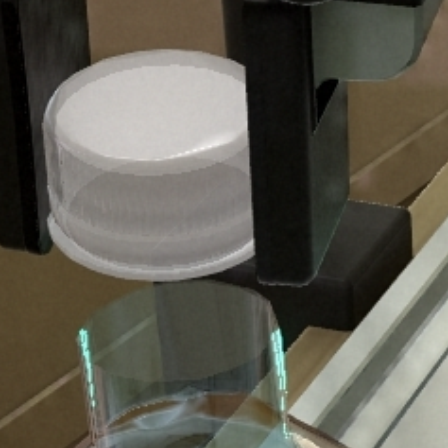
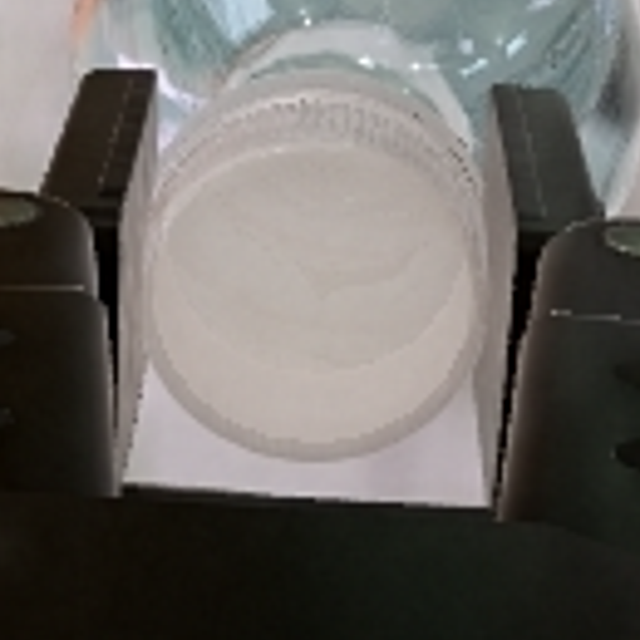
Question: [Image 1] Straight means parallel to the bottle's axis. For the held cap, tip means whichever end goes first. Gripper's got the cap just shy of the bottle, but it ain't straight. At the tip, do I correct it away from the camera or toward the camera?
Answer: Toward
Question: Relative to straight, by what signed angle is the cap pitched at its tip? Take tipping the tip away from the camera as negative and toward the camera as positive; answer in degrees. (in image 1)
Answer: -7°
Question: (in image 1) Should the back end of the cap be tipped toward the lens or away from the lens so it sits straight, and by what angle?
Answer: Away from the lens, 7°
